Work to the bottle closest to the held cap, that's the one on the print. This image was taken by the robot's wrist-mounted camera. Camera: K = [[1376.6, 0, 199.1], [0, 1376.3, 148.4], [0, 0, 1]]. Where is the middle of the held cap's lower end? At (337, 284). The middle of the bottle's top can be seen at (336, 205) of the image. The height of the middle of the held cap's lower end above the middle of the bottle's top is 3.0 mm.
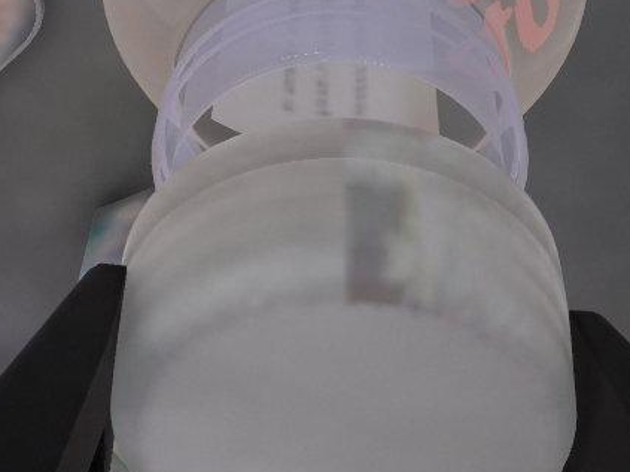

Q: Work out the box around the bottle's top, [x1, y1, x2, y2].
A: [155, 52, 522, 335]

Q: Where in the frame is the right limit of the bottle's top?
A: (523, 210)

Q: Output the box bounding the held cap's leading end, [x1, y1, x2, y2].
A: [123, 108, 558, 430]

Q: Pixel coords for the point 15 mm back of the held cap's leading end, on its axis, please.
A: (339, 401)

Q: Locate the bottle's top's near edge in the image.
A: (339, 51)

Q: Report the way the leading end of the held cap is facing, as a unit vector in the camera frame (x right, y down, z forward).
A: [0.07, -0.60, 0.79]

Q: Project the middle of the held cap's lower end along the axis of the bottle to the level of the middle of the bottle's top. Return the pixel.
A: (338, 264)

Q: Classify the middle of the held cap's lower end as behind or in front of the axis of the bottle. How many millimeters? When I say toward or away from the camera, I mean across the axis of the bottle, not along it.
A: 7.4 mm behind

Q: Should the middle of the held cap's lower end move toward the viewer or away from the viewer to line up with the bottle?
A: toward

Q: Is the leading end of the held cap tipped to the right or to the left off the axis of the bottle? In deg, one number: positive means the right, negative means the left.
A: -1.2
